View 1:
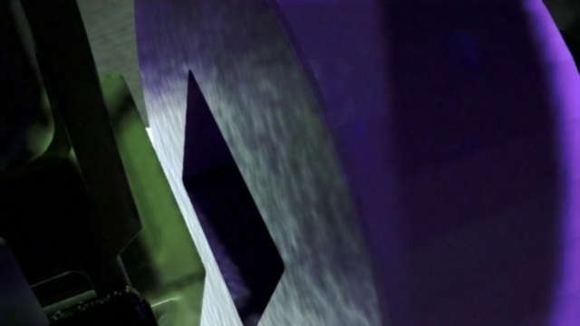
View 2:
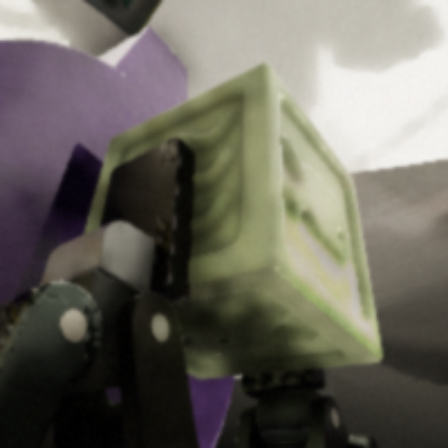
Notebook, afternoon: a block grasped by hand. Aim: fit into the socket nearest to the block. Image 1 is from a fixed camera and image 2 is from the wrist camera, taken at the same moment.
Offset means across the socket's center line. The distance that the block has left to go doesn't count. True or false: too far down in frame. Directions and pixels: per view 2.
True
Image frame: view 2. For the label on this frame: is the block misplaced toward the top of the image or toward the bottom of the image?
Bottom
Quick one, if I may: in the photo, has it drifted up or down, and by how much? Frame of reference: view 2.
Down, 3 mm
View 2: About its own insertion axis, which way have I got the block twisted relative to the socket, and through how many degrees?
Counterclockwise, through 2 degrees.
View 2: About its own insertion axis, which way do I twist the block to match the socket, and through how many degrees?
Clockwise, through 2 degrees.
